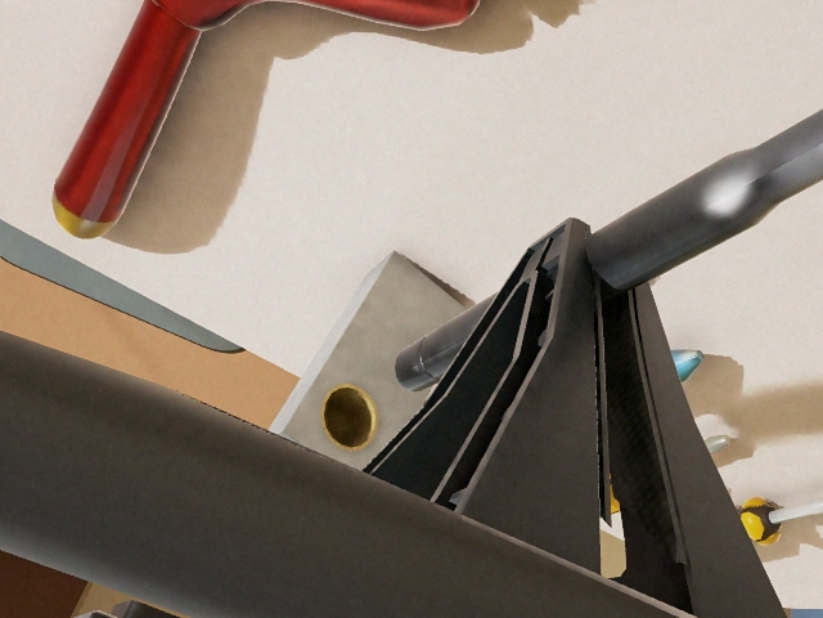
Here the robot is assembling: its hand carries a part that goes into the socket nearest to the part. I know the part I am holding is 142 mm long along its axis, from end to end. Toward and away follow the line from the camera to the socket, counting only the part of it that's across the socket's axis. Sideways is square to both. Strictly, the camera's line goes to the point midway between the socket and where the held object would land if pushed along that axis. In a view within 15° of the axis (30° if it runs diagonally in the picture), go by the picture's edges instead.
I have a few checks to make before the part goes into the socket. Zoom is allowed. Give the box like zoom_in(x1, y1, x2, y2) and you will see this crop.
zoom_in(260, 290, 490, 520)
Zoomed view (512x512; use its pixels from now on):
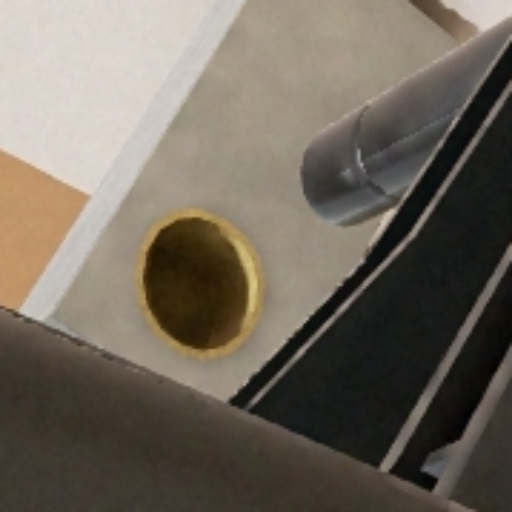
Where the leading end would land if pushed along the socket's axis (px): (211, 263)
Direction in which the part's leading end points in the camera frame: [-0.44, 0.30, 0.85]
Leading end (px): (340, 178)
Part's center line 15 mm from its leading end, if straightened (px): (419, 125)
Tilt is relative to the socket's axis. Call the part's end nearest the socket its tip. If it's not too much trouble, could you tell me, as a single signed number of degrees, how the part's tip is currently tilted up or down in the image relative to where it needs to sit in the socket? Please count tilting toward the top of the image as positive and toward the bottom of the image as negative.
+2.6°
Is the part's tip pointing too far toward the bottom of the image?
No
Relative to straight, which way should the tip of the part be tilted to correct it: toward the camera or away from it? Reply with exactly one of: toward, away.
toward
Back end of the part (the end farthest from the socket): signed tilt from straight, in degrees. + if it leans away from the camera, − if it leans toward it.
-8.7°
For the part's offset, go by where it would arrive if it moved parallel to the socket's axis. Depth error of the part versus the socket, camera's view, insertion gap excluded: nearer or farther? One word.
farther
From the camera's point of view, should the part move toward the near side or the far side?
Toward the near side.
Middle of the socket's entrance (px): (200, 283)
